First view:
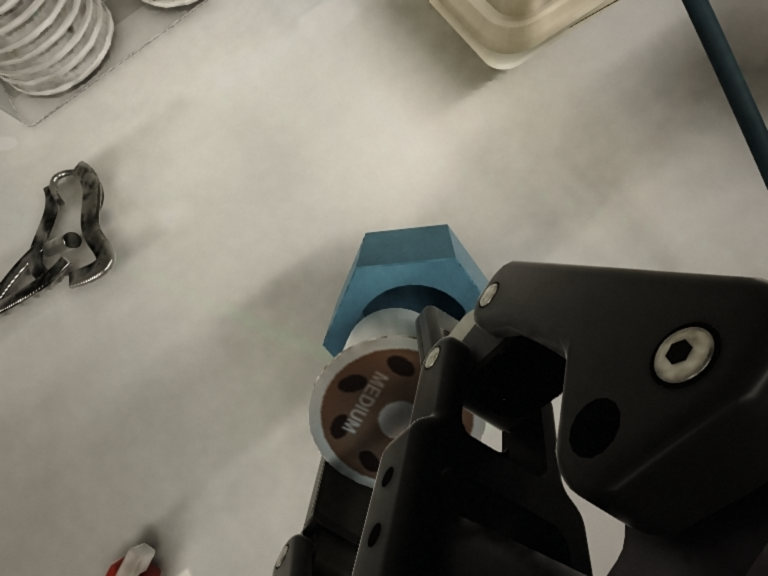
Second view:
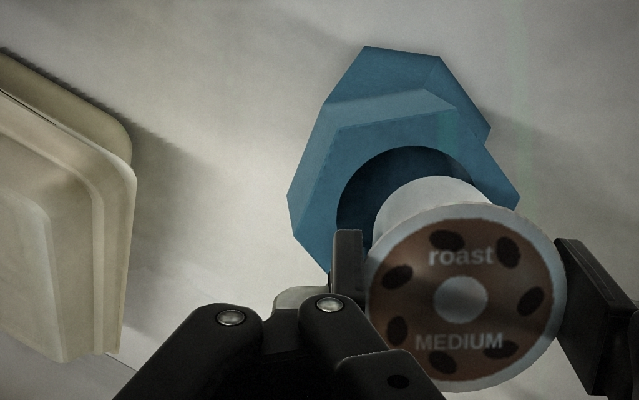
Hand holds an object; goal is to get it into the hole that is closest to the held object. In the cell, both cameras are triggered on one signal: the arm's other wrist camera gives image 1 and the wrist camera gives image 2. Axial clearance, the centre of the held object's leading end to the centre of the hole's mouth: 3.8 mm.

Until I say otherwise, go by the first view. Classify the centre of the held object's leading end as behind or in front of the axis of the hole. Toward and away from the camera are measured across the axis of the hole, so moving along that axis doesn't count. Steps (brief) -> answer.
The first view: leading end at (395,352), hole at (413,338)
The second view: leading end at (433,232), hole at (408,217)
Let g be the gap along the axis, d the offset away from the first view's camera, and s the offset to the right in the first view
s ≈ -6.9 mm
In the first view it looks 5.2 mm out along the axis: 0.51 g + 0.86 d + 0.03 s = 5.2
In the second view it looks 3.6 mm across the axis (right is positive): 1.0 d + 0.07 s = 3.6
Solving: g = 3.7 mm, d = 4.1 mm
Answer: behind
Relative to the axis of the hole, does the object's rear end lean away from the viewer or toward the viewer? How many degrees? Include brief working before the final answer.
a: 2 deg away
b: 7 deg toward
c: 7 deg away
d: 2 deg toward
If it were straight, the object would be seen about 32° from end-on
It's seen about 25° from end-on
Its rear end leans 32 - 25 = 7° toward the viewer, so its leading end points away from the viewer
Answer: b
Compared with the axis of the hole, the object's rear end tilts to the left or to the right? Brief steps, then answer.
Leading end at (395,352)
30 mm back along its center line: (396,393)
If it were straight, that would be at (392,402)
The difference has a component of 3.8 px to the right
At about 3.15 px/mm, that's 3.8 / 3.15 = 1.2 mm
Its rear end leans asin(1.2 / 30) = 2° that way, so its leading end points to the left
Answer: right
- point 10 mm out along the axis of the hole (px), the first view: (414,352)
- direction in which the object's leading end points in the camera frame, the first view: [0.01, -0.30, 0.95]
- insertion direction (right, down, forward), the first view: [0.05, -0.41, 0.91]
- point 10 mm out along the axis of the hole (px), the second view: (416,228)
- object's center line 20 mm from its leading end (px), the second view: (444,260)
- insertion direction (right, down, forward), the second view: [-0.10, -0.31, 0.95]
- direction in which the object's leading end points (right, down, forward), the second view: [0.02, -0.34, 0.94]
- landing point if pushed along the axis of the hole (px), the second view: (430,228)
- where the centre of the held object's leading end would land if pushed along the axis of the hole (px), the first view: (395,347)
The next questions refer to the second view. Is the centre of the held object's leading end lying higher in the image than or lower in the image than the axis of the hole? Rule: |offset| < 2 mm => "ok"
lower
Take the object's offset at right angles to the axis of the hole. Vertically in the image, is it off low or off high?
Low
